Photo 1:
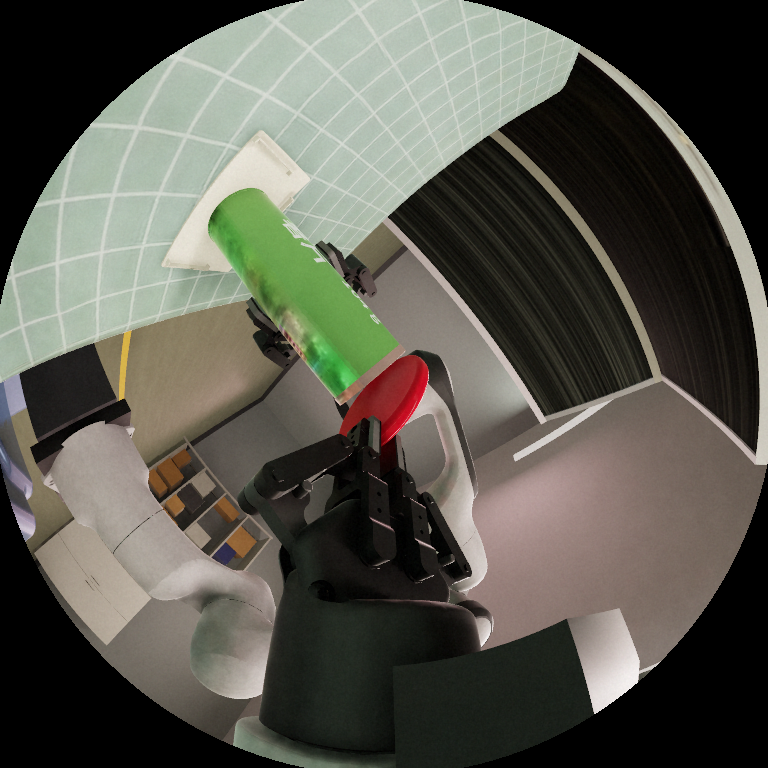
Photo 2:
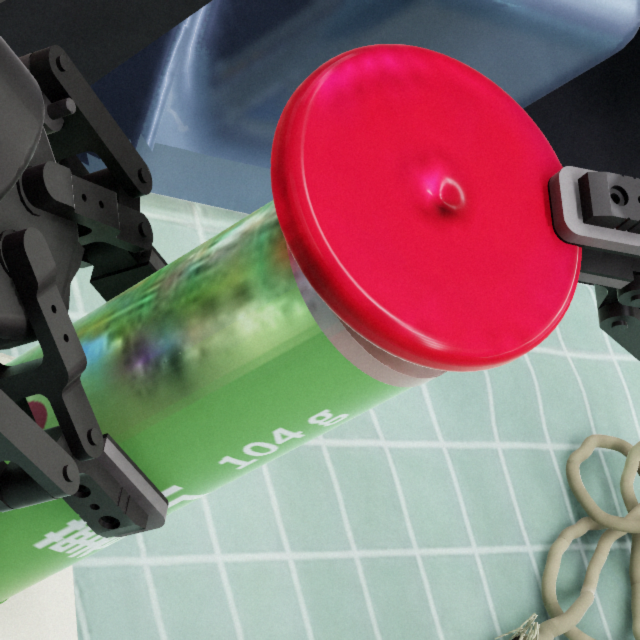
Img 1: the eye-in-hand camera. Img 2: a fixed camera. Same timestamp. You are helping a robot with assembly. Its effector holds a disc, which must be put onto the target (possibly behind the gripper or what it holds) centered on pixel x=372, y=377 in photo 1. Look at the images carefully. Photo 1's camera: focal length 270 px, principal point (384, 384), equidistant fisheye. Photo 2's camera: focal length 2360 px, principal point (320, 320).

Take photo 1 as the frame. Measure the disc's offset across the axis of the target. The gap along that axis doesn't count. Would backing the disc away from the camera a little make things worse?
Yes

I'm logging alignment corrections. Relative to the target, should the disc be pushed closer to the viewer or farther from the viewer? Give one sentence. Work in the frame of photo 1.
It should be pushed closer to the viewer.

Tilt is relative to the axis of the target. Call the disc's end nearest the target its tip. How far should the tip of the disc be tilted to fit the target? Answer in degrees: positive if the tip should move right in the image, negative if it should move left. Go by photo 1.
+9.2°

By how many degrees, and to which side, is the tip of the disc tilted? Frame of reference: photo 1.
9.2° to the left

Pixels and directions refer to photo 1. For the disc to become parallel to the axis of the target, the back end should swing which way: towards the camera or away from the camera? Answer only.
towards

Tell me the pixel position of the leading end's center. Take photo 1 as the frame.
(375, 399)

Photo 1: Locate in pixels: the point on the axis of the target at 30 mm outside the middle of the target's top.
(396, 406)

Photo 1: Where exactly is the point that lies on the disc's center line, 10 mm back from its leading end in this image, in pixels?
(383, 406)

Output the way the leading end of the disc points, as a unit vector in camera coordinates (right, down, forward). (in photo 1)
[-0.72, -0.62, -0.32]

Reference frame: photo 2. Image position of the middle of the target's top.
(388, 267)

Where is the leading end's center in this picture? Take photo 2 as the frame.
(419, 213)

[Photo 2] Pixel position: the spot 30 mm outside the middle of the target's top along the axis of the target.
(467, 222)

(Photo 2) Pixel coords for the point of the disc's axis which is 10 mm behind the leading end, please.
(438, 198)

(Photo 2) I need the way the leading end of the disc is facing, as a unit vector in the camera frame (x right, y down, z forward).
[-0.49, 0.39, 0.78]

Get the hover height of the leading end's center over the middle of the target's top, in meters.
0.015 m

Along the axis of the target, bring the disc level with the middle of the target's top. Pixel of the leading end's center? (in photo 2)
(382, 235)

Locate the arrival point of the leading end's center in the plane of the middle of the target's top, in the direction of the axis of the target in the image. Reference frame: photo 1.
(363, 385)

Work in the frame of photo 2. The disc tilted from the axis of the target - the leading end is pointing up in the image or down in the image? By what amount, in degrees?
down, 5.7°
